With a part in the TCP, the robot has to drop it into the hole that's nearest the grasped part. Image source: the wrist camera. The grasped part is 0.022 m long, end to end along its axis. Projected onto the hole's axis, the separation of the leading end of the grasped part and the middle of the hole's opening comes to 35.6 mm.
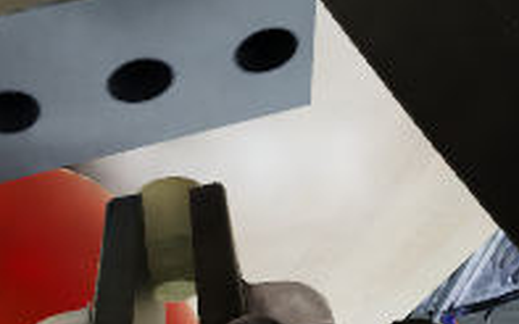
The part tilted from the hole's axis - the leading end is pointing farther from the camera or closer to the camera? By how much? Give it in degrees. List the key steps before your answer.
If it were straight, the part would be seen about 54° from end-on
It's seen about 52° from end-on
Its rear end leans 54 - 52 = 2° closer to the camera, so its leading end points farther from the camera
Final answer: farther, 2 degrees

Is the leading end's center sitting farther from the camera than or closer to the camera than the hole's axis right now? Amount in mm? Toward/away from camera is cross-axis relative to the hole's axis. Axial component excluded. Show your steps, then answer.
Leading end at (170, 193), hole at (140, 81)
Gap along the axis ≈ 35.6 mm
Pushed straight in, it lands at (135, 72)
Its miss has a component of 10.3 px closer to the camera
Scale that way ≈ 3.13 px/mm
Offset = 10.3 / 3.13 = 3.3 mm
Final answer: closer, 3.3 mm

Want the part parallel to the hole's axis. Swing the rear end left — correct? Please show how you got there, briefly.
Leading end at (170, 193)
20 mm back along its center line: (176, 282)
If it were straight, that would be at (196, 281)
The difference has a component of 19.6 px left
At about 5.67 px/mm, that's 19.6 / 5.67 = 3.5 mm
Its rear end leans asin(3.5 / 20) = 10° that way, so its leading end points right
Final answer: no
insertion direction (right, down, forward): [-0.26, -0.71, 0.65]
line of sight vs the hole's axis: 45 degrees
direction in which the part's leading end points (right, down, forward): [-0.08, -0.72, 0.69]
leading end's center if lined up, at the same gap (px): (176, 202)
